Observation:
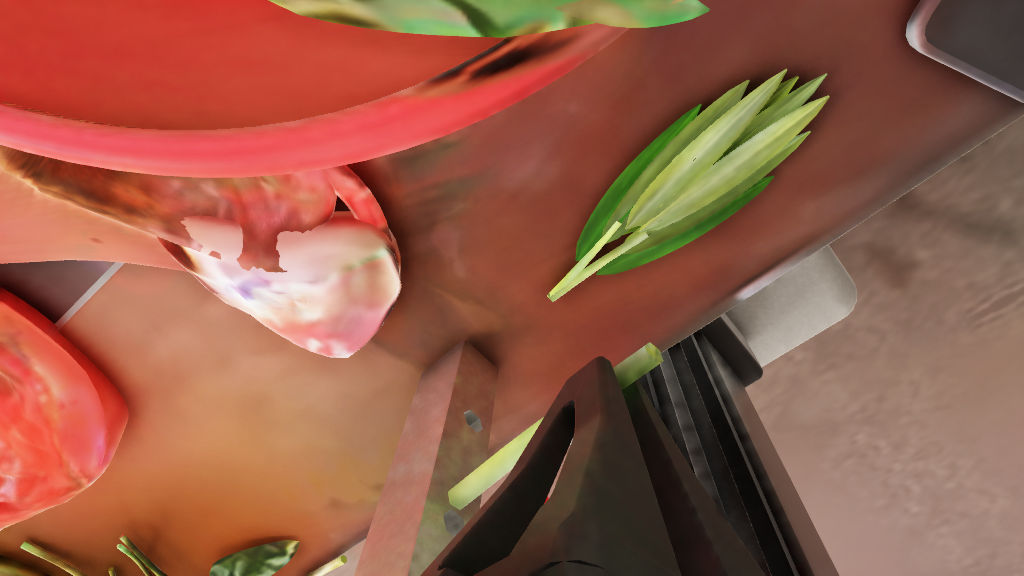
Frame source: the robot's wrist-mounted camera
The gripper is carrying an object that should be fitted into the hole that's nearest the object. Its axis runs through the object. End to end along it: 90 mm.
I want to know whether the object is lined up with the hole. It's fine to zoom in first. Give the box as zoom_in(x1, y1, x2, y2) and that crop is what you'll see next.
zoom_in(400, 390, 570, 560)
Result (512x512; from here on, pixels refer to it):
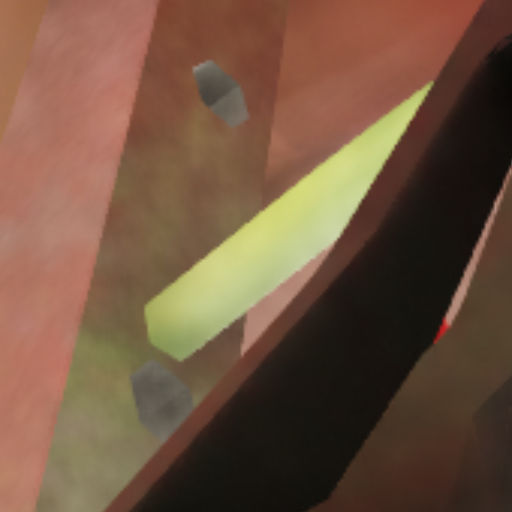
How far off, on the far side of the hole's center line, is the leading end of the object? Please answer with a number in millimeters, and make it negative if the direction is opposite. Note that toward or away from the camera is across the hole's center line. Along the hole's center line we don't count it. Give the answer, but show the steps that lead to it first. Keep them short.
Leading end at [173, 325], hole at [165, 405]
Gap along the axis ≈ 6.6 mm
Pushed straight in, it lands at [131, 355]
Its miss has a component of 2.9 px closer to the camera
Scale that way ≈ 5.56 px/mm
Offset = 2.9 / 5.56 = 0.5 mm
Answer: -0.5
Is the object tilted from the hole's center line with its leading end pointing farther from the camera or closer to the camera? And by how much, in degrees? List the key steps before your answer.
If it were straight, the object would be seen about 56° from end-on
It's seen about 39° from end-on
Its rear end leans 56 - 39 = 17° closer to the camera, so its leading end points farther from the camera
Answer: Farther, 17 degrees
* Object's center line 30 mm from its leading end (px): [334, 206]
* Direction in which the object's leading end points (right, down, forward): [-0.58, 0.58, 0.57]
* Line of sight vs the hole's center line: 54 degrees
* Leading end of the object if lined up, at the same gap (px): [208, 376]
